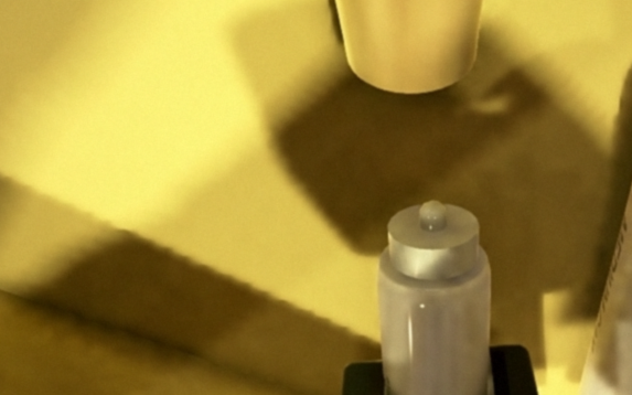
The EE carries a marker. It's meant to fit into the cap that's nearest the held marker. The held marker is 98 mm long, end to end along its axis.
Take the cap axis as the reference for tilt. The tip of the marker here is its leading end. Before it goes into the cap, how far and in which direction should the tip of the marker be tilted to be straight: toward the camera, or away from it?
19° toward the camera
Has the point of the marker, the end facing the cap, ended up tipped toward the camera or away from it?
Away from it
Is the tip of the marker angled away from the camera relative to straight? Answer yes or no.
yes
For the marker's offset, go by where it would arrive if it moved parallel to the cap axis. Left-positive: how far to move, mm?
2.1 mm
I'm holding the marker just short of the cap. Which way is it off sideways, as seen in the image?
Right.
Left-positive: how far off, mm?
-2.1 mm
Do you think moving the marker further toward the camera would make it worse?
Yes
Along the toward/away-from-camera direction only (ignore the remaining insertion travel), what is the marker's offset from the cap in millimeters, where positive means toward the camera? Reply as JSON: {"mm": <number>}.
{"mm": 5.4}
